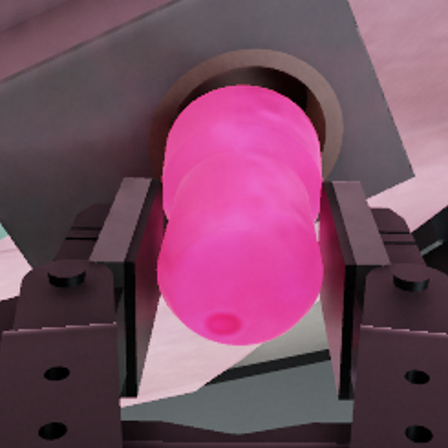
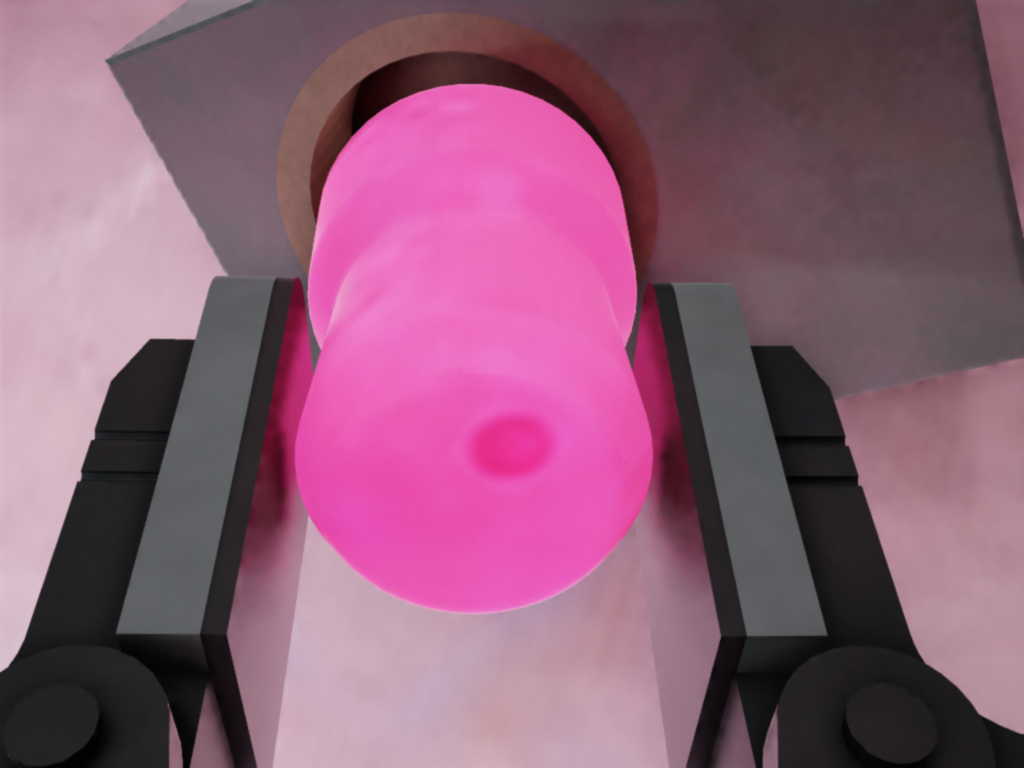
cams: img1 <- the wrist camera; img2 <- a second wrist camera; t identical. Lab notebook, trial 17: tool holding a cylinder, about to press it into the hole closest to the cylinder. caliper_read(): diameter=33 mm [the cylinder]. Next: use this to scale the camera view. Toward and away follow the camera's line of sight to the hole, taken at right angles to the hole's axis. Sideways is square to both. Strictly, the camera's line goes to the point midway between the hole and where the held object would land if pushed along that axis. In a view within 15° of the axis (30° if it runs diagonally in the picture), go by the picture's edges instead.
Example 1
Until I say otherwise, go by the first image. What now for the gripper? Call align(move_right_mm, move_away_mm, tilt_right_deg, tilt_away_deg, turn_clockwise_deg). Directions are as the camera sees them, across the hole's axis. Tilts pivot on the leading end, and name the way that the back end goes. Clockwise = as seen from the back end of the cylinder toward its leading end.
align(1.8, 0.4, 10, 4, 0)

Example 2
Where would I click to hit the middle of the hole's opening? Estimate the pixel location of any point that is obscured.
(247, 140)

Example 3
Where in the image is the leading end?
(243, 151)

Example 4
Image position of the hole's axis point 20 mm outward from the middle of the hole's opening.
(266, 187)

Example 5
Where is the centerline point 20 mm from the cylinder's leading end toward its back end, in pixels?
(241, 200)

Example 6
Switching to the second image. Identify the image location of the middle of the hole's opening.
(463, 207)

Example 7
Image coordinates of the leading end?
(472, 223)

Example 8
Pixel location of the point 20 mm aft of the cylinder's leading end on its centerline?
(473, 316)

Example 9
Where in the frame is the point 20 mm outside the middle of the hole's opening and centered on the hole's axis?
(424, 292)

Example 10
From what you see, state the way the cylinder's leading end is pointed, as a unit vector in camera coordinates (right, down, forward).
[-0.03, -0.56, 0.83]

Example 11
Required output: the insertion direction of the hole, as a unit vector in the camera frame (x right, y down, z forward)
[0.16, -0.54, 0.82]

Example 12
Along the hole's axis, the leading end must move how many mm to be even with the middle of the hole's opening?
4.1 mm

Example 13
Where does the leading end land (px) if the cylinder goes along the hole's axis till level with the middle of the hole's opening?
(479, 207)

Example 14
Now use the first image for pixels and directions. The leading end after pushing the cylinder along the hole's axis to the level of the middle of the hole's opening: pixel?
(239, 142)

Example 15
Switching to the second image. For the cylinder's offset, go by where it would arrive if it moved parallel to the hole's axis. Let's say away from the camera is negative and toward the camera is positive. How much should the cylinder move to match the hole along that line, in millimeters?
-0.8 mm

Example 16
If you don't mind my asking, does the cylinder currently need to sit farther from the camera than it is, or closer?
farther
